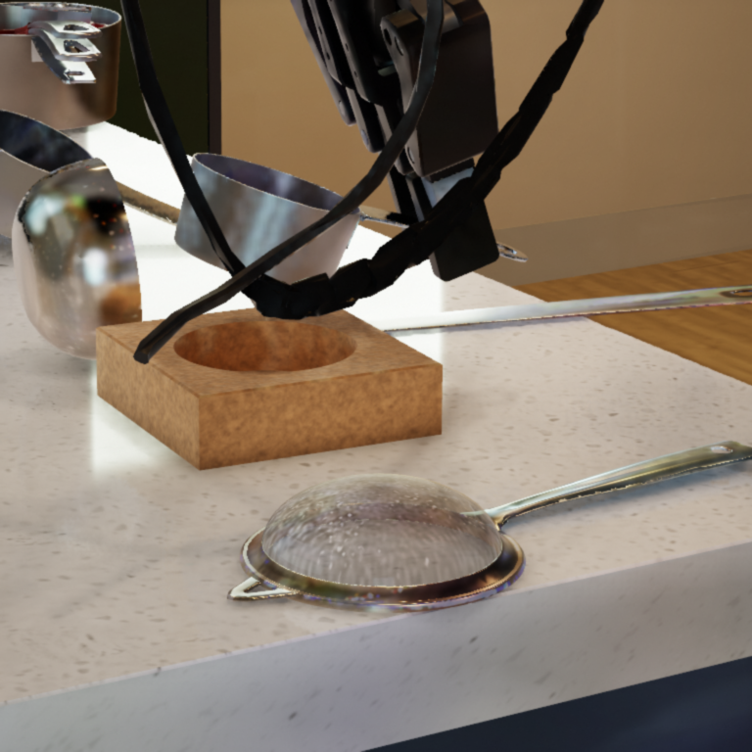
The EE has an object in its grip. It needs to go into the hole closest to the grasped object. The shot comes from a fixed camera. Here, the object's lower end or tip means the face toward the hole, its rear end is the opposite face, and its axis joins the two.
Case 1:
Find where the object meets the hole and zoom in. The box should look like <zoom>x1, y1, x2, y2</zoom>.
<zoom>150, 90, 560, 500</zoom>
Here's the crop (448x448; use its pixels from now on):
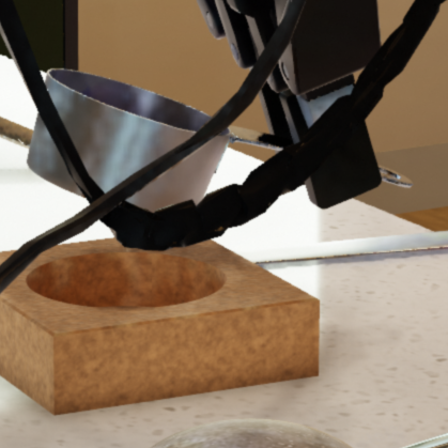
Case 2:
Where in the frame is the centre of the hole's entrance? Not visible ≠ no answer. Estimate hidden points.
(126, 279)
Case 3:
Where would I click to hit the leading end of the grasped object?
(110, 191)
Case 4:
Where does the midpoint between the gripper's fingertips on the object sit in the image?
(333, 183)
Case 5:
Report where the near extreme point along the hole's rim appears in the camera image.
(126, 308)
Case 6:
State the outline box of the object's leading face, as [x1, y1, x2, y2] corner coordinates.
[25, 160, 194, 223]
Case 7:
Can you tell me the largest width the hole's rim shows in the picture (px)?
199 px
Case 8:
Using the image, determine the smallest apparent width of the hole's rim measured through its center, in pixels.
56 px
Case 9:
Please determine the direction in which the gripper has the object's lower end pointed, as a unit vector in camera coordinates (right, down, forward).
[-0.32, 0.93, 0.19]
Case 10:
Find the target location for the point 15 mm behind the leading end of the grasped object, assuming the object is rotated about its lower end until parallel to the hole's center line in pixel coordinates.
(109, 140)
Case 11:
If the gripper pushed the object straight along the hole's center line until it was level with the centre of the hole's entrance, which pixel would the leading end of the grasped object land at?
(110, 263)
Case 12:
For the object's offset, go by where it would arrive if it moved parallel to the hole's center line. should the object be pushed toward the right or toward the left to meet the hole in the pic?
toward the right
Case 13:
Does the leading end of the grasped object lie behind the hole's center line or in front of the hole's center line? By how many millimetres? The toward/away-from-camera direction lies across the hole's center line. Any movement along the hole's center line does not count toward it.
Behind, 16.5 mm
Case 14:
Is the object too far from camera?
Yes
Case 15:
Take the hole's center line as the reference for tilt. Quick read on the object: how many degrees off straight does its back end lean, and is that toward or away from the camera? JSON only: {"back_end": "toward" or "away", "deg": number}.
{"back_end": "away", "deg": 5}
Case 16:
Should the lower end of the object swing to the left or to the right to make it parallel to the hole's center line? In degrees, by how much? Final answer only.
Right, 18°
